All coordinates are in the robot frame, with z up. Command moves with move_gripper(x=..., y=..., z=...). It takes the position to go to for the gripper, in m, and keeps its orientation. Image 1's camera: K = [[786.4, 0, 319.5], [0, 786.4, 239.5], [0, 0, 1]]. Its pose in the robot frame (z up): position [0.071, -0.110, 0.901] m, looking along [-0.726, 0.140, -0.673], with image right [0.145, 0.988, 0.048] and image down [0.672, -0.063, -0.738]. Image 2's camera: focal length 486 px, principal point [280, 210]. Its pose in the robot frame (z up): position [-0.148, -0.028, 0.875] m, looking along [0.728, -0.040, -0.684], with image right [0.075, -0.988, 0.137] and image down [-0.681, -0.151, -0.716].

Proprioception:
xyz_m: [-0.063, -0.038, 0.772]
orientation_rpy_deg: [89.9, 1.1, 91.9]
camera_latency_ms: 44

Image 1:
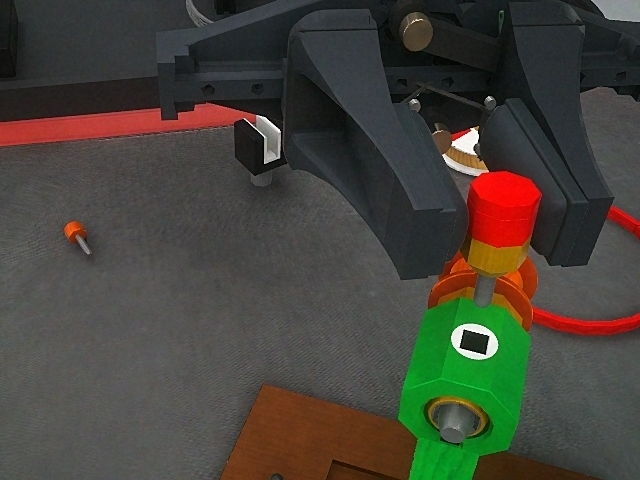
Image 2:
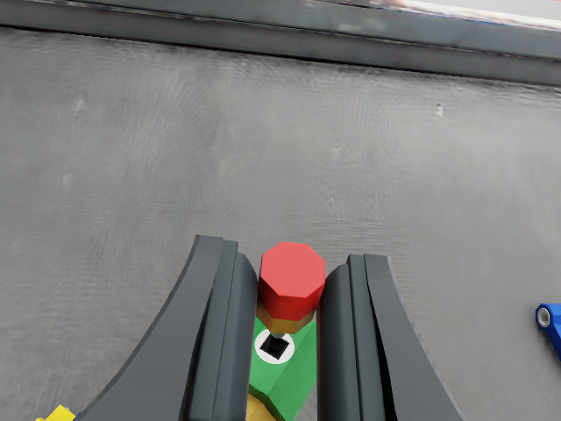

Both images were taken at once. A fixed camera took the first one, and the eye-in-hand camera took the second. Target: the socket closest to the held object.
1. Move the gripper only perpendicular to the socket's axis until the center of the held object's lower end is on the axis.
move_gripper(x=-0.060, y=-0.038, z=0.772)

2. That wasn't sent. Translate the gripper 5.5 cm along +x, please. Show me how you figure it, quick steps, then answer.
Now at [-0.063, -0.038, 0.772]
Move by [0.055, 0.000, 0.000]
x: -0.063 + 0.055 = -0.008
y: -0.038 + 0.000 = -0.038
z: 0.772 + 0.000 = 0.772
So: move_gripper(x=-0.008, y=-0.038, z=0.772)
